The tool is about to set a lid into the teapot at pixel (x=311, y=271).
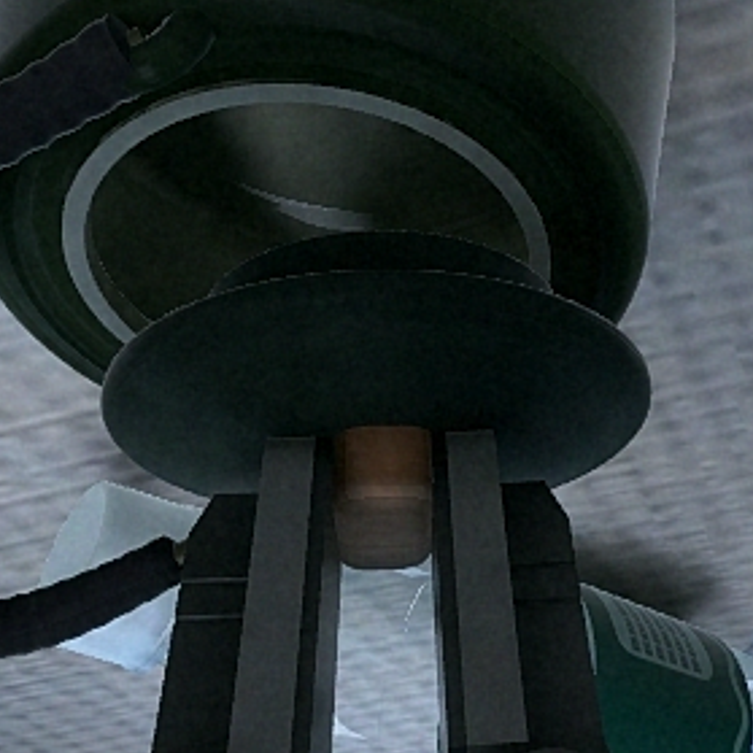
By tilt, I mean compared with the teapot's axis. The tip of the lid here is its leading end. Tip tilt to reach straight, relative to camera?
11° away from the camera.
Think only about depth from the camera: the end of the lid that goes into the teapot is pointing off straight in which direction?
Toward the camera
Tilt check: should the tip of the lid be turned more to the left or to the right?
right
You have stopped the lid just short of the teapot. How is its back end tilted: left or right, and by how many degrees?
Right, 5°
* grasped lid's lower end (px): (383, 323)
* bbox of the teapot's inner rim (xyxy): [84, 103, 529, 401]
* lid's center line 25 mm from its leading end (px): (384, 525)
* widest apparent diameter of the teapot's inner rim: 450 px
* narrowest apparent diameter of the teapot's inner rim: 295 px
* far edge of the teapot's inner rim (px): (302, 400)
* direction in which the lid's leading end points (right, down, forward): [-0.07, -0.85, 0.52]
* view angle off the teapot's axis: 48 degrees
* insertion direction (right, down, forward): [-0.03, -0.73, 0.68]
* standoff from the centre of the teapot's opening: 8.5 mm
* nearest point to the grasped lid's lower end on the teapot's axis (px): (304, 324)
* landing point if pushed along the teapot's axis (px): (388, 270)
